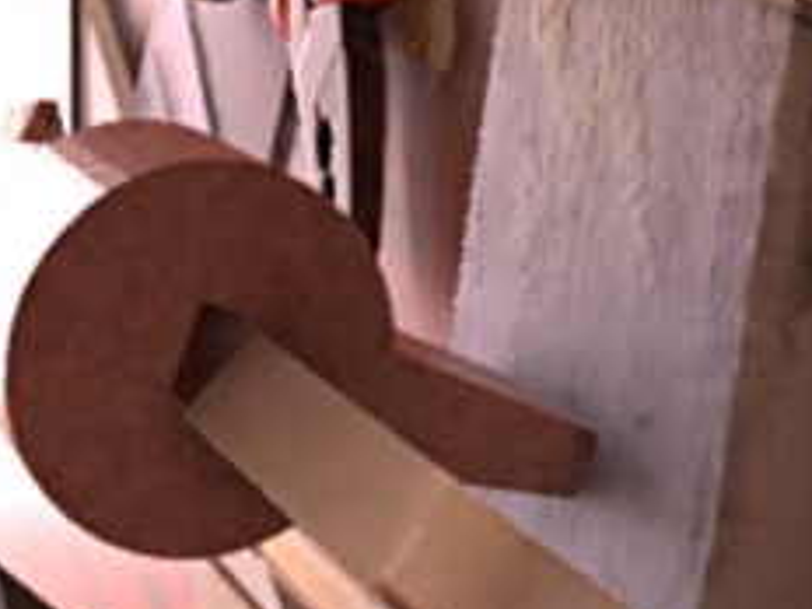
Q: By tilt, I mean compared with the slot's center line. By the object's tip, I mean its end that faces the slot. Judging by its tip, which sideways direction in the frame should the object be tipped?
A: Right
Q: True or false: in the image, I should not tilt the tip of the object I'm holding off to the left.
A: True
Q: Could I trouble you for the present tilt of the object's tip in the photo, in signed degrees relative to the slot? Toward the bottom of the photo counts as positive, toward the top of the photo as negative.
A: -6°
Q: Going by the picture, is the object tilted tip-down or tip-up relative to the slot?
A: tip-up
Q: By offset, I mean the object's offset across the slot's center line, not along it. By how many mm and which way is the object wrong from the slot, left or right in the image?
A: 3 mm right
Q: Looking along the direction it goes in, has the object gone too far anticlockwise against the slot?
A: No
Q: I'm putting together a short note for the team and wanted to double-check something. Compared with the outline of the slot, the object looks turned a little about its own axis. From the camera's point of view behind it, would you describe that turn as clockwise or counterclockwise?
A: Clockwise
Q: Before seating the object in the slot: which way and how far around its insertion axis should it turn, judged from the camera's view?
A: counterclockwise 28°
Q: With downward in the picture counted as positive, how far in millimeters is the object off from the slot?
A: +3 mm
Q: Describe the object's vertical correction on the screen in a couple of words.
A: Move it up
